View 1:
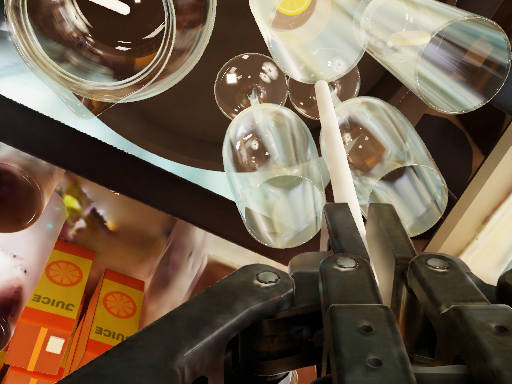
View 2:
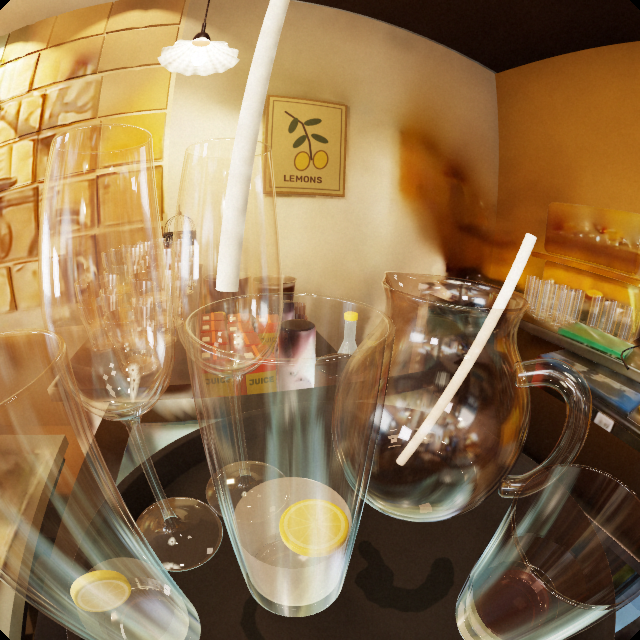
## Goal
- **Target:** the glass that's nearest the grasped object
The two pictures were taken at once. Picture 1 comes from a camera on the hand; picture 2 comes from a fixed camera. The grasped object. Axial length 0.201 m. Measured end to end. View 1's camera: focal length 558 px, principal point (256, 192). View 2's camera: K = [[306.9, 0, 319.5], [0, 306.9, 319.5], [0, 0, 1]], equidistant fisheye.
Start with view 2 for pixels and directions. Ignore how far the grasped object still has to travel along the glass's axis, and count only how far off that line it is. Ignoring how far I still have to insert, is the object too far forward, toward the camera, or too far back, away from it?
It's too far back.
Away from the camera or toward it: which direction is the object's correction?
Toward the camera.
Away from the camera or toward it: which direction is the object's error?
Away from the camera.
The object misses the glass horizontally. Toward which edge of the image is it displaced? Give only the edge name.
left
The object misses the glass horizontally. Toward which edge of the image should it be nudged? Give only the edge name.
right
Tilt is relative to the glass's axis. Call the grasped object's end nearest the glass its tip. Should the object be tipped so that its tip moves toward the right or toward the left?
Its tip should move toward the right.
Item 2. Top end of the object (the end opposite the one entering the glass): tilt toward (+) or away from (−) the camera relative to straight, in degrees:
-5°
